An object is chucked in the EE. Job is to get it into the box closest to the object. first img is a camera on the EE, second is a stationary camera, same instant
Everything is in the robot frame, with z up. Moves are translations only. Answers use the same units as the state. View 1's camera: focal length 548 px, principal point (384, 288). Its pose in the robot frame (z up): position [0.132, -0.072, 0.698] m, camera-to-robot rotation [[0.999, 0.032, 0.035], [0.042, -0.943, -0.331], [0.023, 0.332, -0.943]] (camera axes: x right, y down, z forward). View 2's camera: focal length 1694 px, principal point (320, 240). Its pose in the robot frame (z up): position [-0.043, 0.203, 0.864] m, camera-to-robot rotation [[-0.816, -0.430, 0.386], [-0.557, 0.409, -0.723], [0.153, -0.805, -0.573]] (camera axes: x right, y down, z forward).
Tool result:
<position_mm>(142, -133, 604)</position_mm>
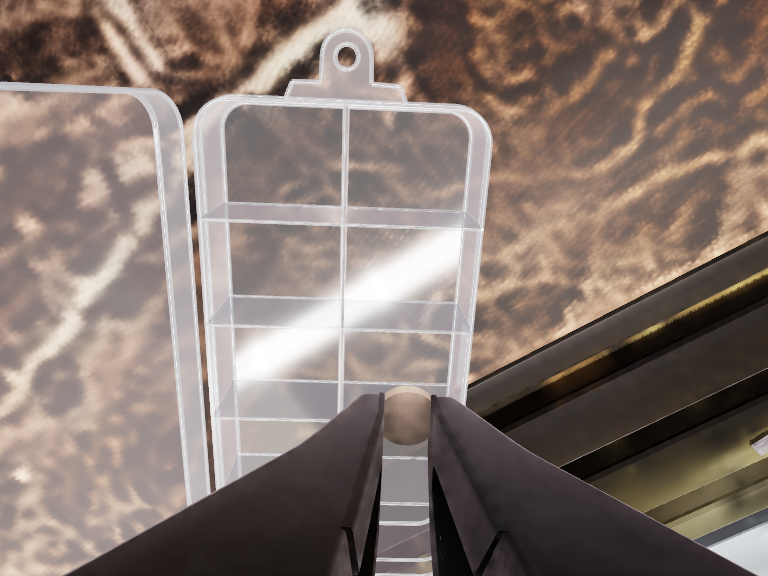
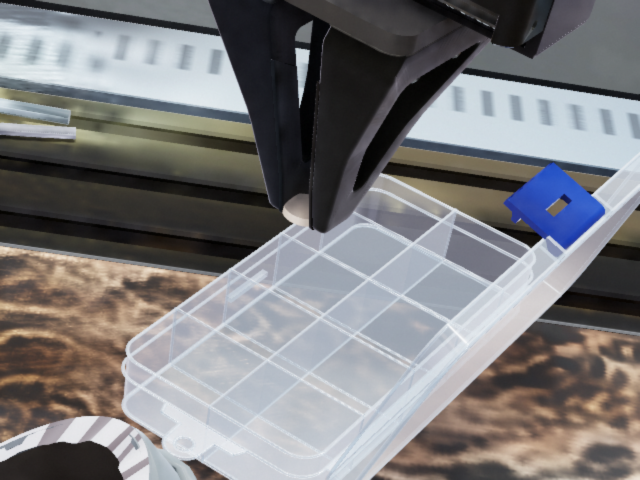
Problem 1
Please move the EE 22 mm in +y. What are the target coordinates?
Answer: (142, -111, 604)

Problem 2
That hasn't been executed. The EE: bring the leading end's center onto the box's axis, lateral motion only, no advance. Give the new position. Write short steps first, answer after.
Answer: Now at (142, -133, 604)
Move by (1, -6, 0)
x: 142 + 1 = 143
y: -133 - 6 = -139
z: 604 + 0 = 604
Answer: (143, -139, 604)
